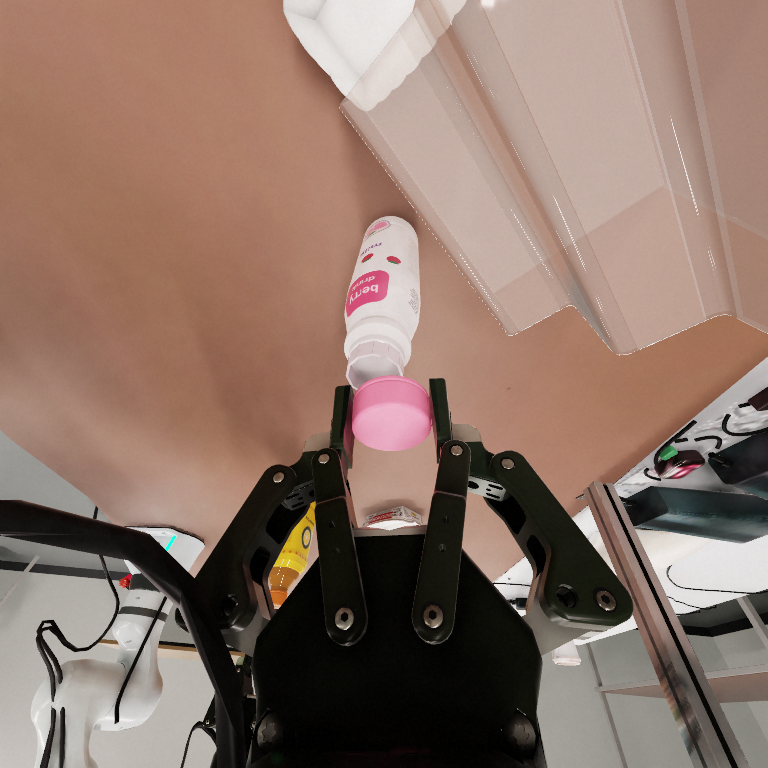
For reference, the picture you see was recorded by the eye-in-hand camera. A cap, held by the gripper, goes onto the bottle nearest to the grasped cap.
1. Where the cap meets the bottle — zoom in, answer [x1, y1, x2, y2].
[270, 260, 460, 450]
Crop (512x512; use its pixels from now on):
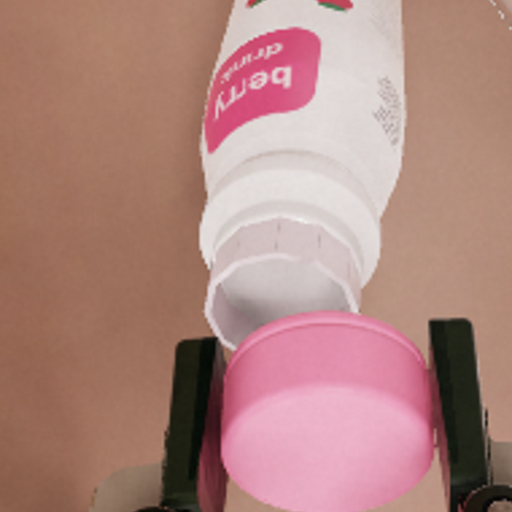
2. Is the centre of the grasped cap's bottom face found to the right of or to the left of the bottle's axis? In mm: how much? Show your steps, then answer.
Leading end at (326, 379), bottle at (281, 313)
Gap along the axis ≈ 22.9 mm
Pushed straight on, it lands at (331, 301)
Its miss has a component of 48.8 px to the right
Scale that way ≈ 4.63 px/mm
Offset = 48.8 / 4.63 = 10.5 mm
So: right, 10.5 mm
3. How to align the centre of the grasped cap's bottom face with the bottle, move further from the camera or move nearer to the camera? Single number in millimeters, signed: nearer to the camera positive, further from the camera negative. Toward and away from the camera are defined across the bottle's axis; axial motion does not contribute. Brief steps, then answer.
Leading end at (326, 379), bottle at (281, 313)
Gap along the axis ≈ 22.9 mm
Pushed straight on, it lands at (331, 301)
Its miss has a component of 16.6 px nearer to the camera
Scale that way ≈ 3.43 px/mm
Offset = 16.6 / 3.43 = 4.8 mm
So: -4.8
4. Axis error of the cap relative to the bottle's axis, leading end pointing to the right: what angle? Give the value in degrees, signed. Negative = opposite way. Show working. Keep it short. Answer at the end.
Leading end at (326, 379)
10 mm back along its center line: (327, 419)
If it were straight, that would be at (323, 418)
The difference has a component of 3.5 px to the right
At about 5.33 px/mm, that's 3.5 / 5.33 = 0.7 mm
Its rear end leans asin(0.7 / 10) = 4° that way, so its leading end points to the left
So: -4
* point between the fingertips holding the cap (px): (326, 356)
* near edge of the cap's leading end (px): (335, 307)
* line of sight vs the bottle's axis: 43 degrees
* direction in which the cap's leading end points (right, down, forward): [0.00, -0.72, 0.69]
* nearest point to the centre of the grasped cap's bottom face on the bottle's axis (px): (271, 391)
